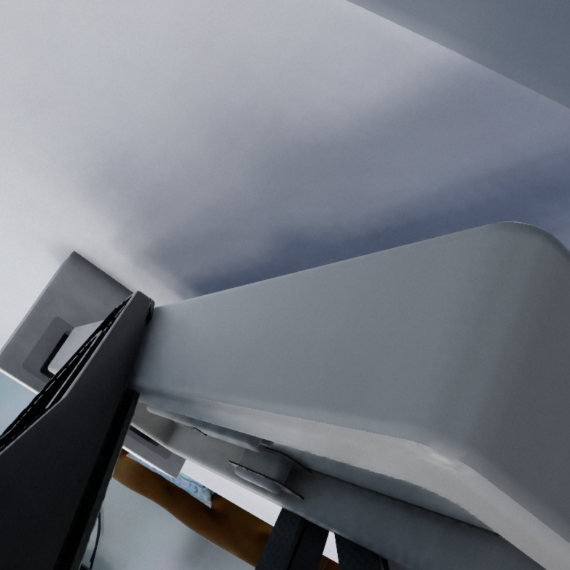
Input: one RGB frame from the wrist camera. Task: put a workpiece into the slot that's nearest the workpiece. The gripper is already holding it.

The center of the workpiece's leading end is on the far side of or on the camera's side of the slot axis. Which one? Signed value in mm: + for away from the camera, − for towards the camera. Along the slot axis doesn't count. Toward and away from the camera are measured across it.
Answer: -3.0
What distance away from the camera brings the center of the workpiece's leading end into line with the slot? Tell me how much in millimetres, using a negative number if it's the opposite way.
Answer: 3.0
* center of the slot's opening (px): (112, 389)
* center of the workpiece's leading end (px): (124, 390)
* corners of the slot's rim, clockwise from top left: (66, 329), (180, 405), (157, 447), (38, 371)
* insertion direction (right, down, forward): [-0.35, 0.17, 0.92]
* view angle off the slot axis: 16°
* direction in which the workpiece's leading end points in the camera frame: [-0.35, 0.14, 0.93]
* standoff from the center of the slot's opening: 27.3 mm
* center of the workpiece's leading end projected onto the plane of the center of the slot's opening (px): (106, 388)
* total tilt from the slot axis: 2°
